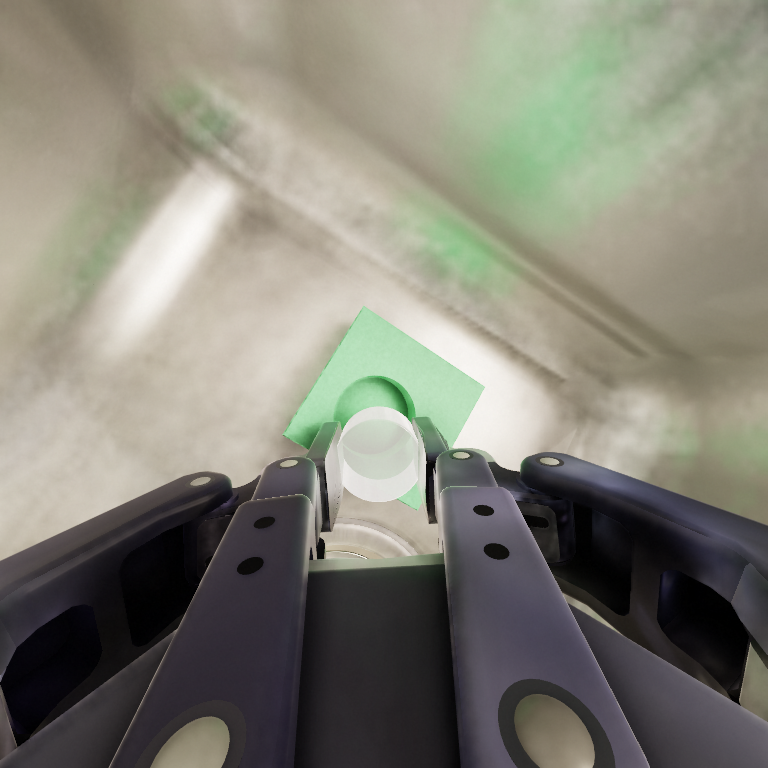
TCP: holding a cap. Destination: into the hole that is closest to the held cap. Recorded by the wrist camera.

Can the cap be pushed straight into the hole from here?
Not yet. Tilt the cap's rear end 11 degrees to the right and 11 degrees toward the top of the picture, pivoting on its leading end. Shift the cap 10 mm toward the top of the picture. Then slide it straight in.

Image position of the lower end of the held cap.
(378, 443)

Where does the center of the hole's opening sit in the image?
(375, 417)

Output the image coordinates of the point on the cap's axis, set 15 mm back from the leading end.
(378, 458)

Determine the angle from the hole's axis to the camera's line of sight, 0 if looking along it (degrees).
12 degrees

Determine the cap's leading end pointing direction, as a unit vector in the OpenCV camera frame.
[-0.01, -0.16, 0.99]

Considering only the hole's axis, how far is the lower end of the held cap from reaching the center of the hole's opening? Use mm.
Hard to tell when looking along the axis: probably 0 to 14 mm. A side view would help.

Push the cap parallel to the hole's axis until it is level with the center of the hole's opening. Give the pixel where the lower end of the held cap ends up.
(376, 441)

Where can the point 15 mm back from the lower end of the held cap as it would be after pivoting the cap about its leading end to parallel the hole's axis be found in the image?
(387, 450)

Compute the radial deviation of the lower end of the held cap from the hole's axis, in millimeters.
10 mm
